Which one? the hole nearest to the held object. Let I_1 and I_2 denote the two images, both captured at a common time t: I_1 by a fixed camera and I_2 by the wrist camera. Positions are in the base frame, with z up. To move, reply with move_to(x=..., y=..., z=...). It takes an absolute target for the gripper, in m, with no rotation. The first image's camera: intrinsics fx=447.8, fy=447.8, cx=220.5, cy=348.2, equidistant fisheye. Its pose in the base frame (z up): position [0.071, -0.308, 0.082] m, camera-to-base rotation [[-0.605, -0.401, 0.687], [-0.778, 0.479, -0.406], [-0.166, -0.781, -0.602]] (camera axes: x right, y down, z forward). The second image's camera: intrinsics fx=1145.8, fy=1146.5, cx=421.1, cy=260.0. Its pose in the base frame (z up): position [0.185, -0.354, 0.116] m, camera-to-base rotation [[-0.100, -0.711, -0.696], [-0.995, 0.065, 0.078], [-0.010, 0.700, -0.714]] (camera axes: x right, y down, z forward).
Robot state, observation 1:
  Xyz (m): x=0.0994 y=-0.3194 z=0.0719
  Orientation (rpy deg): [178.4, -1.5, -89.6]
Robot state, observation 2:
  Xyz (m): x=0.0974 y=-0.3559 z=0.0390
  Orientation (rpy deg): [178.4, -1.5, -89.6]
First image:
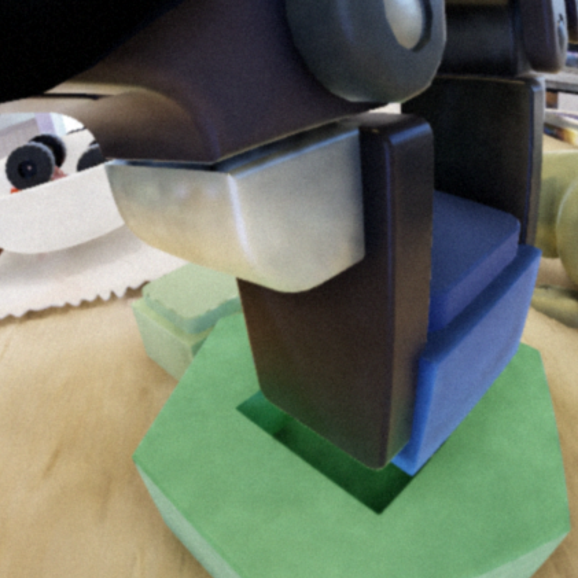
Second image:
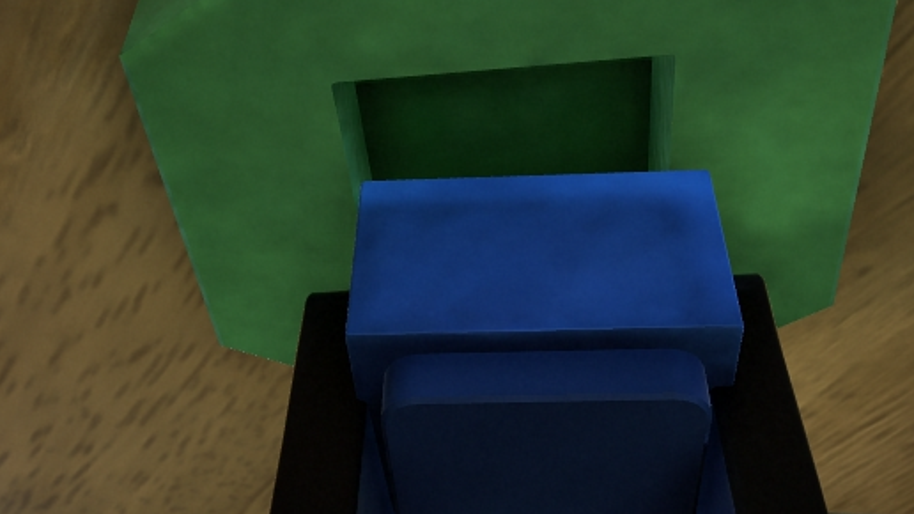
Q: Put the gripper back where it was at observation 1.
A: move_to(x=0.0994, y=-0.3194, z=0.0719)
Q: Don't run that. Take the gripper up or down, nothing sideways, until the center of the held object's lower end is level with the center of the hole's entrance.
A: move_to(x=0.0974, y=-0.3559, z=0.0283)
